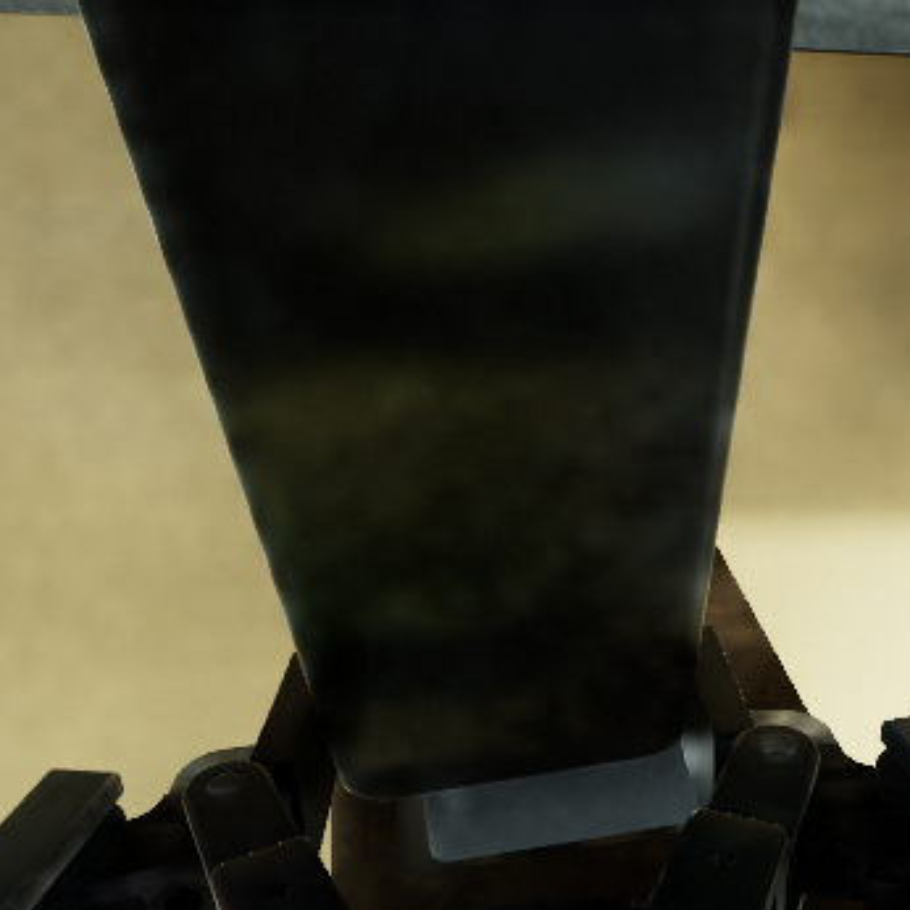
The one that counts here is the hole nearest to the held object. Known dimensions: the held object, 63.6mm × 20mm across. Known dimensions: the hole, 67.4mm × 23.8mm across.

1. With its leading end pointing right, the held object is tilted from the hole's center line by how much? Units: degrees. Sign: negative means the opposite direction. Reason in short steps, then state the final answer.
Leading end at (510, 739)
50 mm back along its center line: (495, 566)
If it were straight, that would be at (492, 518)
The difference has a component of 3.3 px right
At about 6.49 px/mm, that's 3.3 / 6.49 = 0.5 mm
Its tail end leans asin(0.5 / 50) = 1° that way, so its leading end points left
Answer: -1
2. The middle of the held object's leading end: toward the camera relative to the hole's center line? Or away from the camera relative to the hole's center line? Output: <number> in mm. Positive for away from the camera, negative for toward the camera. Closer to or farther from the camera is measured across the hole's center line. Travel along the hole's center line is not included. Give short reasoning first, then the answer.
Leading end at (510, 739), hole at (600, 785)
Gap along the axis ≈ 6.8 mm
Pushed straight in, it lands at (512, 764)
Its miss has a component of 25.5 px away from the camera
Scale that way ≈ 3.87 px/mm
Offset = 25.5 / 3.87 = 6.6 mm
Answer: 6.6
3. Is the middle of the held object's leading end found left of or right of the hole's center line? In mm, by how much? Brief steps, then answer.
Leading end at (510, 739), hole at (600, 785)
Gap along the axis ≈ 6.8 mm
Pushed straight in, it lands at (512, 764)
Its miss has a component of 87.0 px left
Scale that way ≈ 5.17 px/mm
Offset = 87.0 / 5.17 = 16.8 mm
Answer: 16.8 mm left
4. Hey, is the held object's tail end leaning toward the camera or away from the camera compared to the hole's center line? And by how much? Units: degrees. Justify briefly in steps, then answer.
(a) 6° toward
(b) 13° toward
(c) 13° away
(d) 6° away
Leading end at (510, 739)
50 mm back along its center line: (495, 566)
If it were straight, that would be at (492, 518)
The difference has a component of 41.1 px toward the camera
At about 3.63 px/mm, that's 41.1 / 3.63 = 11.3 mm
Its tail end leans asin(11.3 / 50) = 13° that way, so its leading end points away from the camera
Answer: b
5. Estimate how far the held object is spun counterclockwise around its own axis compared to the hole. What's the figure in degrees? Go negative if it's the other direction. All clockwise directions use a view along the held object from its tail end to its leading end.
-1
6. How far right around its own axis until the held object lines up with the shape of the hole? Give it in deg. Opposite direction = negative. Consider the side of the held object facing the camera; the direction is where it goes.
1
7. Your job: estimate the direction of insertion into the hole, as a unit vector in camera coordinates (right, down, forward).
[0.02, 0.77, 0.63]
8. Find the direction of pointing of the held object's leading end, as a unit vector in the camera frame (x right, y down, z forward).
[0.00, 0.61, 0.79]
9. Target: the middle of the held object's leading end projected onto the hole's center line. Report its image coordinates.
(600, 761)
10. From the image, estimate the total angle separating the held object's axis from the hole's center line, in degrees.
13
